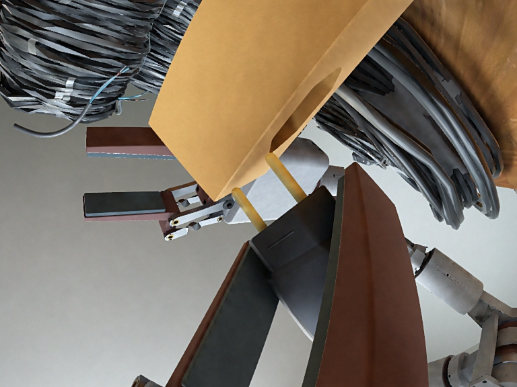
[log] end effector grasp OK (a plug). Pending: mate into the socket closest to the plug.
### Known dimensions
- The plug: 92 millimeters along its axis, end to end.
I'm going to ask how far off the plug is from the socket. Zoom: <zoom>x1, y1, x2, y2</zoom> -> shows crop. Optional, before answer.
<zoom>140, 0, 440, 300</zoom>
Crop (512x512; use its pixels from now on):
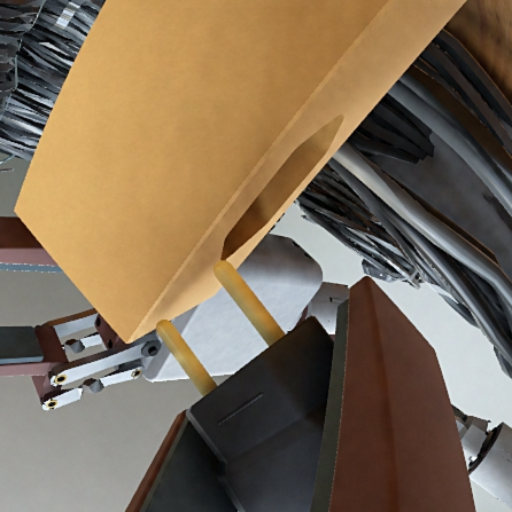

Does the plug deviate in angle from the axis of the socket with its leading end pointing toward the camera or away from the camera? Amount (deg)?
Away, 3 deg

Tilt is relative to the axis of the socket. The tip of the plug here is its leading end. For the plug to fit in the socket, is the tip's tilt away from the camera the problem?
Yes

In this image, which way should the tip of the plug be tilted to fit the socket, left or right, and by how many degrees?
Left, 6 degrees

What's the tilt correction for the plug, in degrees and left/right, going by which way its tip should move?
6° left
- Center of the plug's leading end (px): (187, 294)
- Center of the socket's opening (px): (279, 191)
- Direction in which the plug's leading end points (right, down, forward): [-0.59, -0.79, 0.16]
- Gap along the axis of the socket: 2.3 mm
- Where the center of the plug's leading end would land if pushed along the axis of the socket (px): (179, 285)
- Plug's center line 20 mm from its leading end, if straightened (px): (256, 367)
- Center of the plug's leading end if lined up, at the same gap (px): (287, 199)
